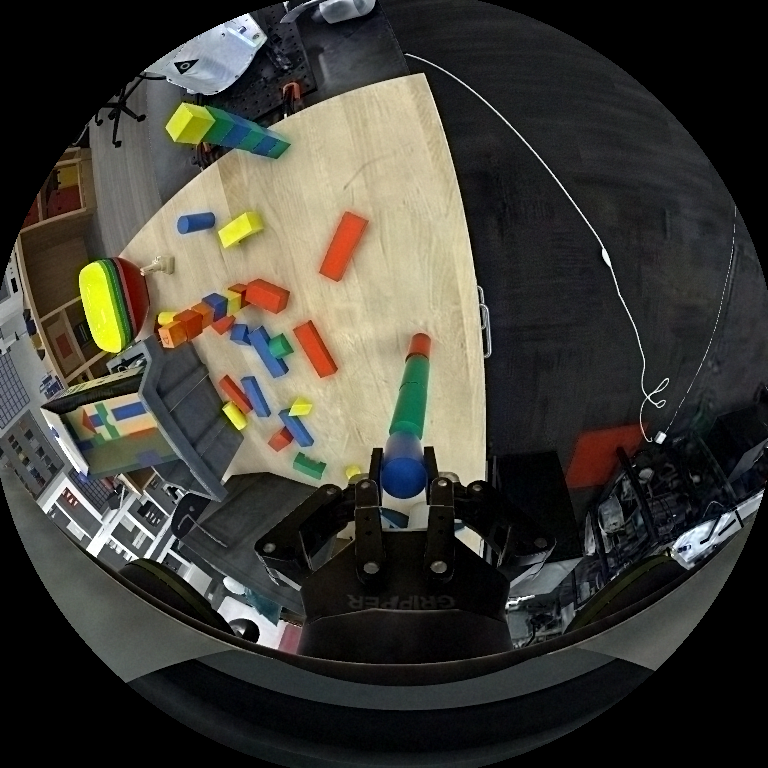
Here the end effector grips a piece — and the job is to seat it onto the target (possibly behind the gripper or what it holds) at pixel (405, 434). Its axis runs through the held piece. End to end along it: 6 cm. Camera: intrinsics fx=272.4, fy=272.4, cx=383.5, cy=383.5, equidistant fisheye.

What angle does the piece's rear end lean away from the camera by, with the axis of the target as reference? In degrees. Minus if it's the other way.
-28
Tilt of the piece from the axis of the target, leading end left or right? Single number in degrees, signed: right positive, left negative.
-4
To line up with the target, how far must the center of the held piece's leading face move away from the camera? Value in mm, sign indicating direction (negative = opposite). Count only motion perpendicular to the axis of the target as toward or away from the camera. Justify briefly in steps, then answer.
Leading end at x=403, y=447, target at x=405, y=434
Gap along the axis ≈ 15.3 mm
Pushed straight on, it lands at x=405, y=434
Its miss has a component of 0.1 px away from the camera
Scale that way ≈ 0.82 px/mm
Offset = 0.1 / 0.82 = 0.1 mm
=> -0.1
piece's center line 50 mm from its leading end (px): x=403, y=472
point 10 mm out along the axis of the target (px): x=403, y=442
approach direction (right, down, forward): [0.20, -0.54, 0.82]
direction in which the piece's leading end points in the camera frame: [0.06, -0.11, 0.99]
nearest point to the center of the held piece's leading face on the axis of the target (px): x=402, y=446
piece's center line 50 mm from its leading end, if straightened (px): x=392, y=497
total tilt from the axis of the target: 28°
